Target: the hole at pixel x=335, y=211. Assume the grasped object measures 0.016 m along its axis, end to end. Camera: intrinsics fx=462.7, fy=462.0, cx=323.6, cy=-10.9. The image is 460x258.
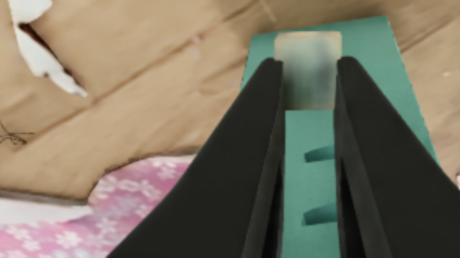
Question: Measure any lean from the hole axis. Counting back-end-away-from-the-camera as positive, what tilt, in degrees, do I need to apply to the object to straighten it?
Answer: 12 degrees
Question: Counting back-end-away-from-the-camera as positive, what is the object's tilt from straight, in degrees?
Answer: -12 degrees
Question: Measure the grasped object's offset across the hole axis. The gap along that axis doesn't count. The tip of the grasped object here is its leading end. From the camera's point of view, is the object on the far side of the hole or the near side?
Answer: The near side
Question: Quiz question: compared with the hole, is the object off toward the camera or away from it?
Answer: Toward it
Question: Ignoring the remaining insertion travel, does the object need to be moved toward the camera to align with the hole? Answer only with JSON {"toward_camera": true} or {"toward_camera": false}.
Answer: {"toward_camera": false}
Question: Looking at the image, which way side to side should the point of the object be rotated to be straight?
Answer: Right
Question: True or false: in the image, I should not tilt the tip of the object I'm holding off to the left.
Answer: True
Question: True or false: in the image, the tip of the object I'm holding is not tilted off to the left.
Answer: False
